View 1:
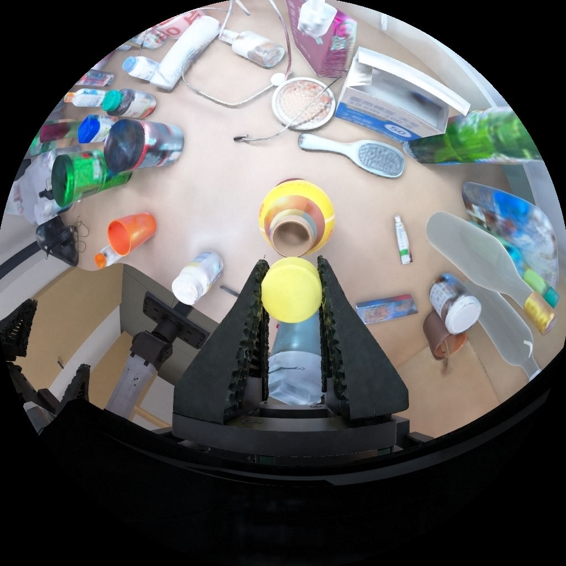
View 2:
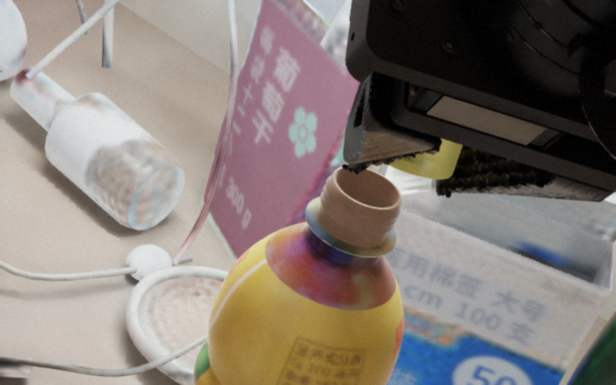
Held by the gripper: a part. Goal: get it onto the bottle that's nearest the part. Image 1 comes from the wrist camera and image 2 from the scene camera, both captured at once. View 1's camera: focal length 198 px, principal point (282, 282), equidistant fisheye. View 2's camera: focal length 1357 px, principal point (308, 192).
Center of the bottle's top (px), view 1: (291, 239)
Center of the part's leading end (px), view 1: (293, 284)
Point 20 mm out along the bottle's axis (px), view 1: (288, 252)
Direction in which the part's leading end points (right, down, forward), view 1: [0.11, -0.32, 0.94]
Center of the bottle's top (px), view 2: (367, 187)
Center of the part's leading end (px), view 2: (406, 158)
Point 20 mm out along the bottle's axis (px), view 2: (388, 139)
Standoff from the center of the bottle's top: 24.3 mm
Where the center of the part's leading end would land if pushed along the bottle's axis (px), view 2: (379, 218)
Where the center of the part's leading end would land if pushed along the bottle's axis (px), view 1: (295, 264)
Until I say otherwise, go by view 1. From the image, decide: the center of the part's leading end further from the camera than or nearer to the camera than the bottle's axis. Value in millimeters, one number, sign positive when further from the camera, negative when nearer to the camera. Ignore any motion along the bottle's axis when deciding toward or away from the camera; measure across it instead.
16.2
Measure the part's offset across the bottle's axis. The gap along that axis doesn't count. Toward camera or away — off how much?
16.2 mm away from the camera.
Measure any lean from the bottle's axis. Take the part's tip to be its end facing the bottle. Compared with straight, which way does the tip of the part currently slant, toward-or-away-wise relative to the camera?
Away from the camera
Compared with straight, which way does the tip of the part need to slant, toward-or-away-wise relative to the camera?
Toward the camera
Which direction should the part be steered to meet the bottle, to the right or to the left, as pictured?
It should be steered to the left.
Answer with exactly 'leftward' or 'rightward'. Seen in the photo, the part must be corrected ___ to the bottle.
leftward
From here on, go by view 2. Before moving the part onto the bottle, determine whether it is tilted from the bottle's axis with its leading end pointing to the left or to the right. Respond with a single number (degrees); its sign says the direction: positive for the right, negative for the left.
3
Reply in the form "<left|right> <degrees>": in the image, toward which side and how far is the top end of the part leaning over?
left 3
